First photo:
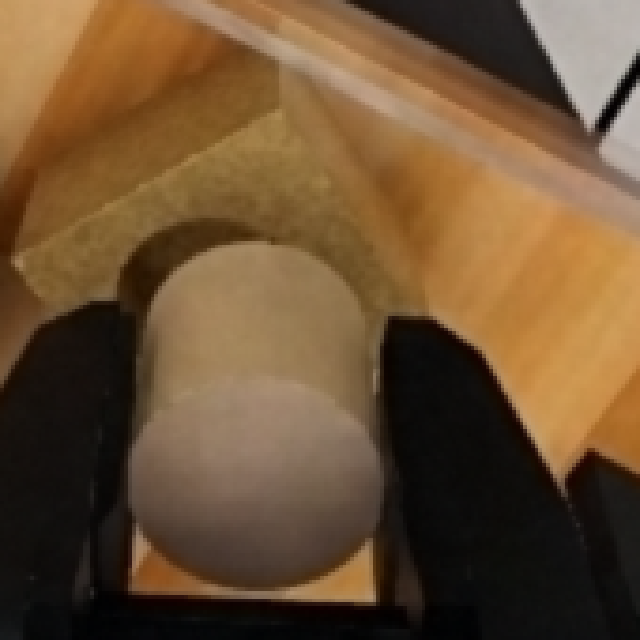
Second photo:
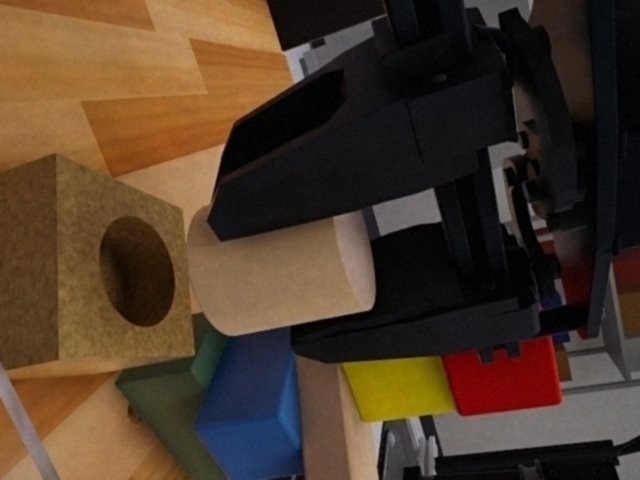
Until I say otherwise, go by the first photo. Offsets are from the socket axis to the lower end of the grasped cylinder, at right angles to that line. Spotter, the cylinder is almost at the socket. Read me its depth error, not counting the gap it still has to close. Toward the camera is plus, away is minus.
+14 mm
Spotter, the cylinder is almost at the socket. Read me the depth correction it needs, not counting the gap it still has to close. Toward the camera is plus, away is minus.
-14 mm
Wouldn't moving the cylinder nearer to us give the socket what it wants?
No
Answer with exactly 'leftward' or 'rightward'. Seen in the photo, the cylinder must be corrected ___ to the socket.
leftward
